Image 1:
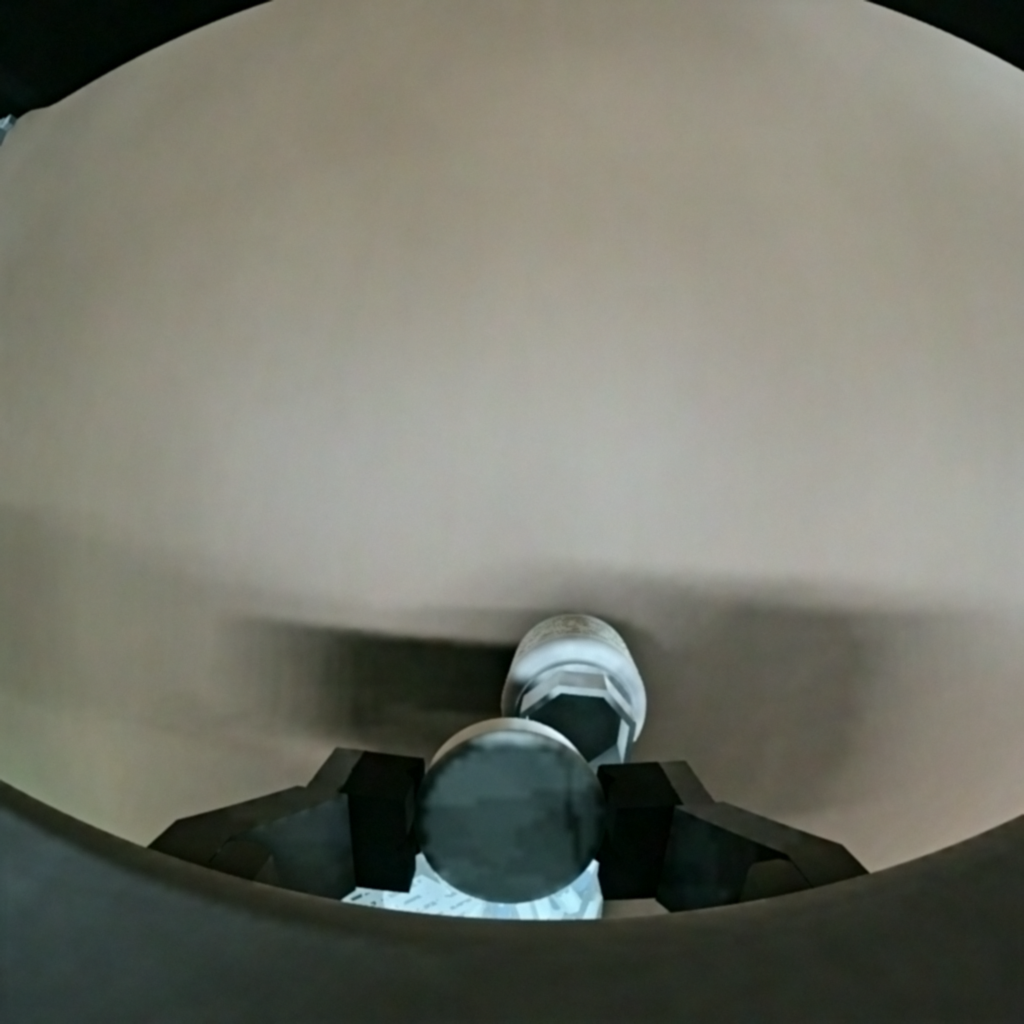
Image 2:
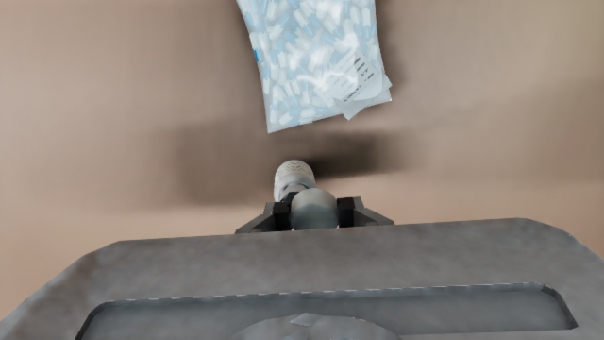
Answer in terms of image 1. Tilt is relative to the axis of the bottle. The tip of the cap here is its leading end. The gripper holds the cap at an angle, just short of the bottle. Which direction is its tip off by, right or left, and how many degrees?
Left, 7 degrees

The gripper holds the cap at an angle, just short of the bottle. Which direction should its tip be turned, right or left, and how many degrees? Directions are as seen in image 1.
Right, 7 degrees

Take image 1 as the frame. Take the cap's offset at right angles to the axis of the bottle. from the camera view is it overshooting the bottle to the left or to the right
to the left

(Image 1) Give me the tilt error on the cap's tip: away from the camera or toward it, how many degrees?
Away from the camera, 14°

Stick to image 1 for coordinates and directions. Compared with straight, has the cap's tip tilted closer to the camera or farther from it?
Farther from the camera.

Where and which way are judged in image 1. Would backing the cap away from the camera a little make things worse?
Yes

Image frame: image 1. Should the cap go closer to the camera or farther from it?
Closer

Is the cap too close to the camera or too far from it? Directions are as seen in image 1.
Too far
